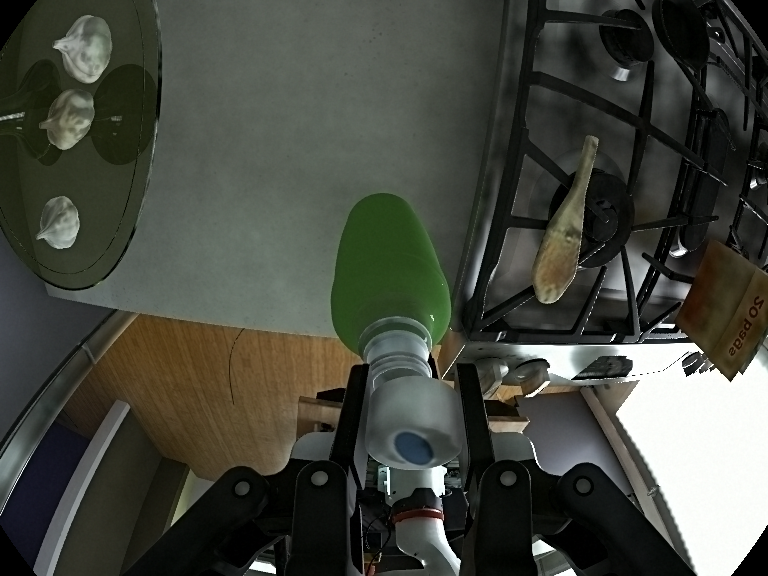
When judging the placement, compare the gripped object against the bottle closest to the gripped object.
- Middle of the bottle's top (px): (399, 388)
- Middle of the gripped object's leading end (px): (414, 406)
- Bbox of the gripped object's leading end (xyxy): [369, 375, 459, 431]
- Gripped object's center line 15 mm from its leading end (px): (414, 444)
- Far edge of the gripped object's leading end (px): (416, 431)
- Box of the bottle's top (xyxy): [366, 365, 431, 408]
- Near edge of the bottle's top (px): (396, 365)
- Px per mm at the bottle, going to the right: 2.5
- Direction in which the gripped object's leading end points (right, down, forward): [0.07, -0.50, 0.87]
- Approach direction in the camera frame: [-0.03, -0.49, 0.87]
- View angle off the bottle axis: 48.2 deg
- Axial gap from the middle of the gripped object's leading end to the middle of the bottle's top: 19 mm
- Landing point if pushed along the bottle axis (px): (409, 367)

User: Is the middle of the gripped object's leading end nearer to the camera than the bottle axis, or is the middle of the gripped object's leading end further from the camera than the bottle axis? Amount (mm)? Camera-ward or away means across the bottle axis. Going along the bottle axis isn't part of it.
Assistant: Nearer, 11 mm

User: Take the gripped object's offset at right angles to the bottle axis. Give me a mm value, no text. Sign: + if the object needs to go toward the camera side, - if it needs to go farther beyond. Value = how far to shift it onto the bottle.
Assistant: -11

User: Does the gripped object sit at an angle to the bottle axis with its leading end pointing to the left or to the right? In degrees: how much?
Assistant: Right, 5.6 deg

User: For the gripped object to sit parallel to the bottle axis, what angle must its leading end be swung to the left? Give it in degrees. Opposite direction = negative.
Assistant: +5.6

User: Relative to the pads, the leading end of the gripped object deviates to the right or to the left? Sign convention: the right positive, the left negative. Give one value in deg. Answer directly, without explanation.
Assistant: +0.1
